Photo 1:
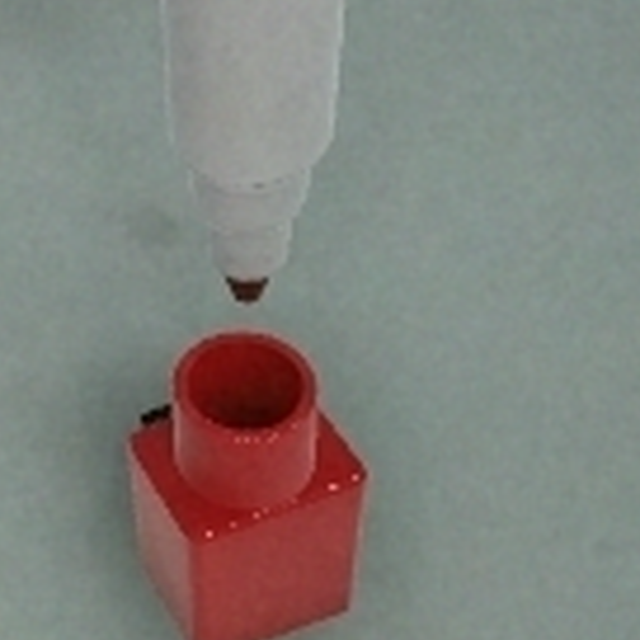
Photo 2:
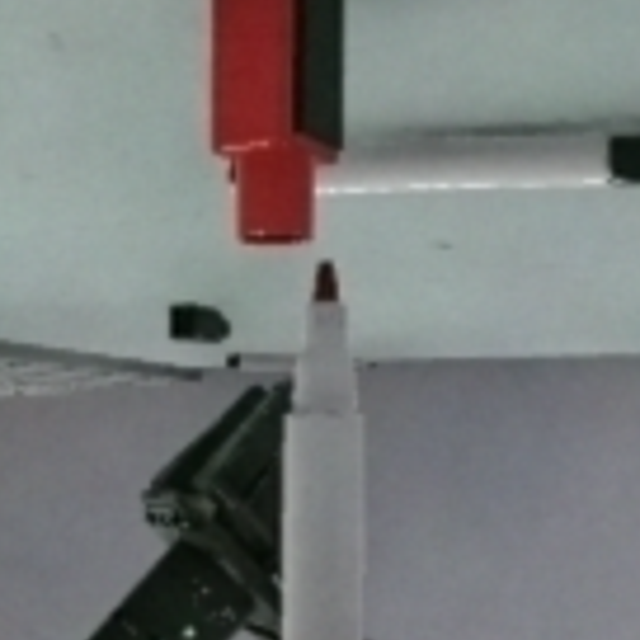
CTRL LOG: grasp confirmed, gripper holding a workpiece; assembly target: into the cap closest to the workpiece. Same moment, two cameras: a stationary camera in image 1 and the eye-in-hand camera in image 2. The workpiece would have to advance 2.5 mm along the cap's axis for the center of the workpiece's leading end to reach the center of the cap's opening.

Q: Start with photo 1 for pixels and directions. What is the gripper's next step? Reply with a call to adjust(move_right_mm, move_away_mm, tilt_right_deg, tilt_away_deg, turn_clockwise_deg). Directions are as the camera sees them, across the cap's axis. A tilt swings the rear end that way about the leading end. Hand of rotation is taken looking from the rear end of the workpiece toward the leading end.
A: adjust(-0.2, -5.9, 0, 1, 0)
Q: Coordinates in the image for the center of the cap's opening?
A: (243, 384)
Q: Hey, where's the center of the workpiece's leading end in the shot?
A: (246, 295)
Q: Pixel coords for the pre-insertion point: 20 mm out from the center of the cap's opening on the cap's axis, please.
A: (243, 208)
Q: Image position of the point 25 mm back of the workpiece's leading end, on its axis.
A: (250, 53)
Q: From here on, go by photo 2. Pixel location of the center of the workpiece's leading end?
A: (326, 260)
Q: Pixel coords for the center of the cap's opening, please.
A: (275, 239)
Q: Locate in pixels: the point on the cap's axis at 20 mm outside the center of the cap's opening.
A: (275, 410)
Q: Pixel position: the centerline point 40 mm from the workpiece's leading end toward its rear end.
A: (323, 602)
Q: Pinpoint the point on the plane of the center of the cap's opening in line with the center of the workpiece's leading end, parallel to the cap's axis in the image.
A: (326, 239)
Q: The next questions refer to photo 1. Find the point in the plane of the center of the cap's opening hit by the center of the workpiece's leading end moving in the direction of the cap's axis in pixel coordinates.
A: (246, 314)
